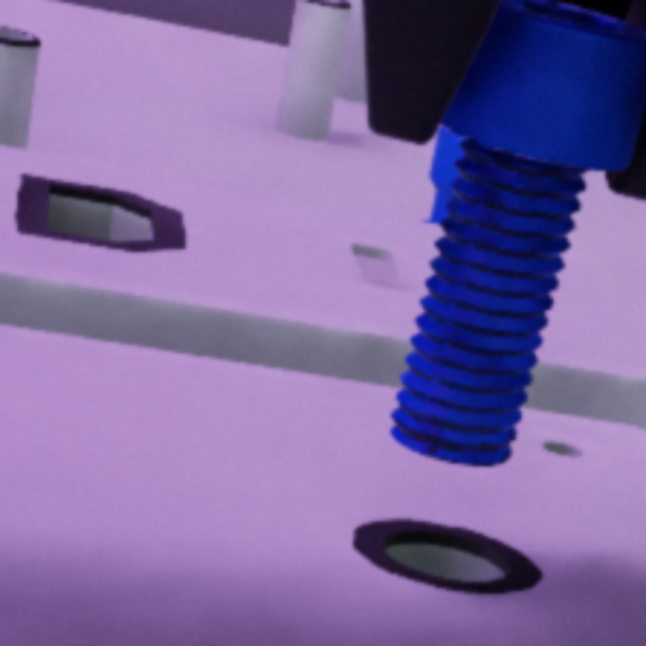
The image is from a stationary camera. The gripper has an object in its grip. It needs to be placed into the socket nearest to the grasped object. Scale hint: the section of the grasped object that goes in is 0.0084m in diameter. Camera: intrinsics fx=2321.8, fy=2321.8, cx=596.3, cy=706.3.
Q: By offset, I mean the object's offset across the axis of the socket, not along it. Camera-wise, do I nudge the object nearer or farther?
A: farther

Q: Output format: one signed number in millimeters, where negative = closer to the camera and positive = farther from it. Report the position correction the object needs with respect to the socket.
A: 2.6

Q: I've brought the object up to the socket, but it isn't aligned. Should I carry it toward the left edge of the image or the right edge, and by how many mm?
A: The right edge, 1.3 mm

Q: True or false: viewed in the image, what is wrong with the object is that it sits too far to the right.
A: False

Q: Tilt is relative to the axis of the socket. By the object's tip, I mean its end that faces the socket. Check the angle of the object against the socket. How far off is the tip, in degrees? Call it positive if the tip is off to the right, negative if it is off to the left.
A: -1.6°
